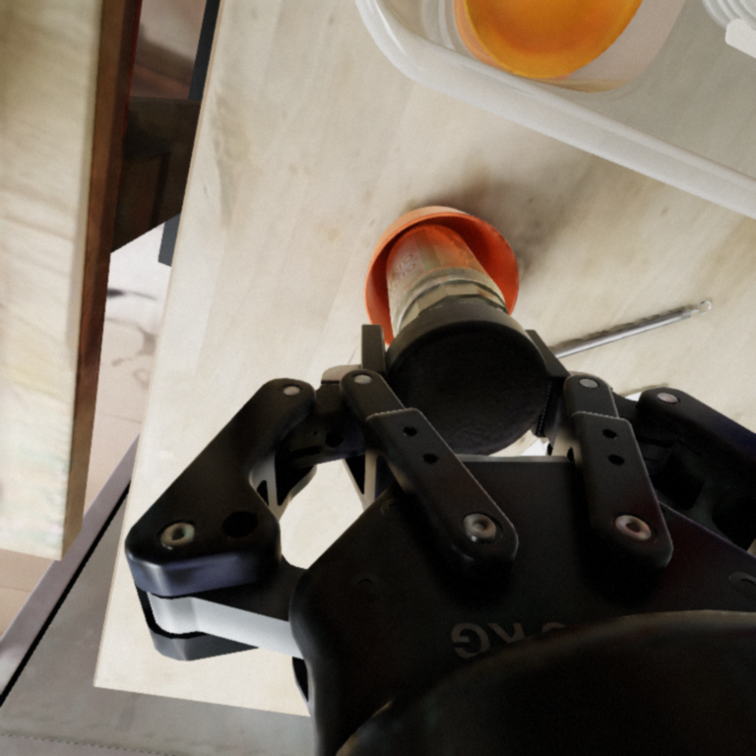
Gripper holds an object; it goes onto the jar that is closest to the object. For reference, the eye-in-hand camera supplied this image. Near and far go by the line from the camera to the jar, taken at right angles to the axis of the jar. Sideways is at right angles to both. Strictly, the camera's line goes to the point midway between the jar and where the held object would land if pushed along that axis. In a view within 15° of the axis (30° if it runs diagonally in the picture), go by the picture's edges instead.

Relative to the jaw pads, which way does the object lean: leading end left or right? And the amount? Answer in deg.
0°
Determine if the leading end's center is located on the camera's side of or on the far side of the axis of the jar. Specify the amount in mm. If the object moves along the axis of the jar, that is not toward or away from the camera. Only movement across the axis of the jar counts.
Camera's side, 7 mm
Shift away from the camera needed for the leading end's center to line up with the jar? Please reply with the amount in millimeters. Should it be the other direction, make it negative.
7
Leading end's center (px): (457, 373)
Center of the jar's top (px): (460, 347)
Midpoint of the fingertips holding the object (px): (444, 349)
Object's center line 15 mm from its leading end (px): (466, 399)
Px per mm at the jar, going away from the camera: 2.3
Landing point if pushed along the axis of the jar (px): (443, 337)
